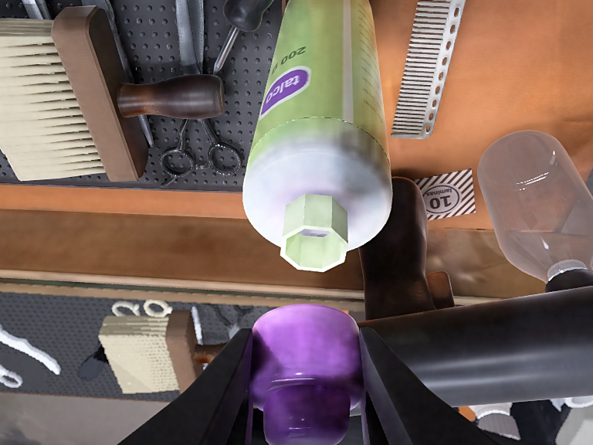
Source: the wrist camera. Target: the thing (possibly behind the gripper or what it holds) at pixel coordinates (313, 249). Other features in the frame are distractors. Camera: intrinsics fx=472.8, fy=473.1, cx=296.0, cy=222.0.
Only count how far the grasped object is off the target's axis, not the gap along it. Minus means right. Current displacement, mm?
0.9 mm

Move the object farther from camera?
Yes

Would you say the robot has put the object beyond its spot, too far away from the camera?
No

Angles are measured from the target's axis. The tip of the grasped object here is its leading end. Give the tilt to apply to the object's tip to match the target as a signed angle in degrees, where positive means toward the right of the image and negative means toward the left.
+5°

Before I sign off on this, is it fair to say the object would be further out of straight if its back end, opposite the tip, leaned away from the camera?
Yes

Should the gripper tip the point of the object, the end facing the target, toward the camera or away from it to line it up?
Away from it

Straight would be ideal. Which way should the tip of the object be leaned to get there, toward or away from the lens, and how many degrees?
Away from the lens, 4°
